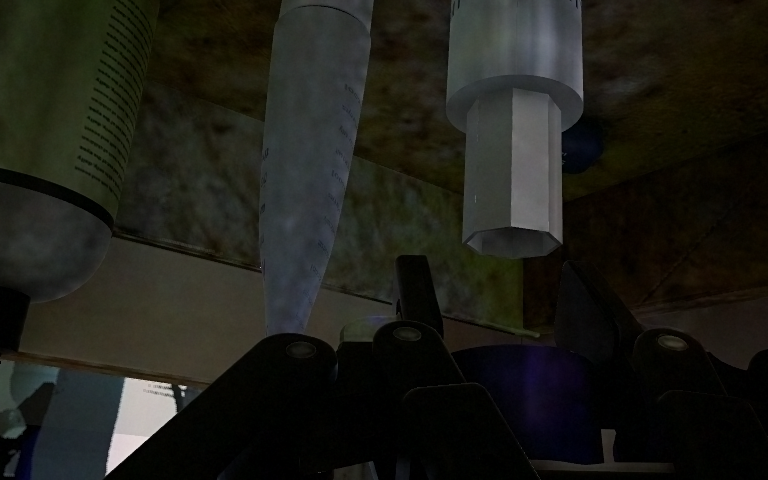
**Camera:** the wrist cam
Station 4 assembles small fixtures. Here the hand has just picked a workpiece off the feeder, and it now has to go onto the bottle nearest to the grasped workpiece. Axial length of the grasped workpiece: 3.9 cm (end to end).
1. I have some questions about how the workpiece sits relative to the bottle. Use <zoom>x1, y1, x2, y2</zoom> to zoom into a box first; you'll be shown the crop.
<zoom>390, 120, 750, 480</zoom>
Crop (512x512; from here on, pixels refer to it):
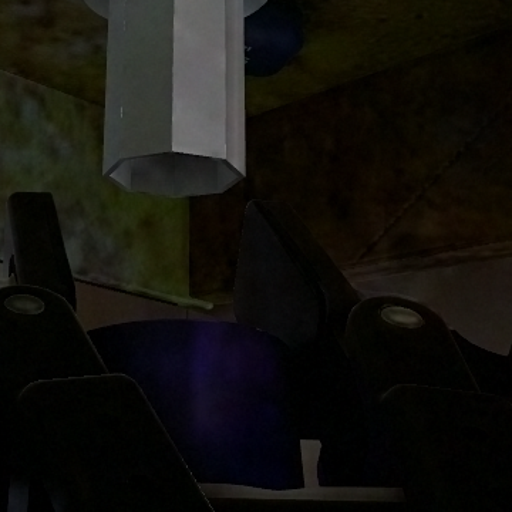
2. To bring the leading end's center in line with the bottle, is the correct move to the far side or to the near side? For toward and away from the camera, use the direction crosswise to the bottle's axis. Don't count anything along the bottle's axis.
far side
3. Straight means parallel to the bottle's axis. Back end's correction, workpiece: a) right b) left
b
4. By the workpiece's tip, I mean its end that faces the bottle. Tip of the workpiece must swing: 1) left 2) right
2
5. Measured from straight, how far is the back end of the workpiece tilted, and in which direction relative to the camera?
8°, toward the camera
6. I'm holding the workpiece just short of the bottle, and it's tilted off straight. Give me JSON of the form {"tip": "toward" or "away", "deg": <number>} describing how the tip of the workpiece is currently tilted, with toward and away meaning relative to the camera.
{"tip": "away", "deg": 8}
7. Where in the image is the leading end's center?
[167, 358]
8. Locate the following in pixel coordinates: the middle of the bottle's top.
[173, 176]
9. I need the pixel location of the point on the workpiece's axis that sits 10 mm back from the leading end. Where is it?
[171, 425]
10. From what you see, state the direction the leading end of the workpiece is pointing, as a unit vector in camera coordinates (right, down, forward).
[0.02, -0.88, 0.47]
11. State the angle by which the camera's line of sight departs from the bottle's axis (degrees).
71°
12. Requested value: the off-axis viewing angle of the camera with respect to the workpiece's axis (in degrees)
72°
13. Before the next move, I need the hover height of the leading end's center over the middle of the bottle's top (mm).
32.9 mm
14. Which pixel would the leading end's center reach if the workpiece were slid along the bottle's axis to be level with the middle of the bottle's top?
[170, 150]
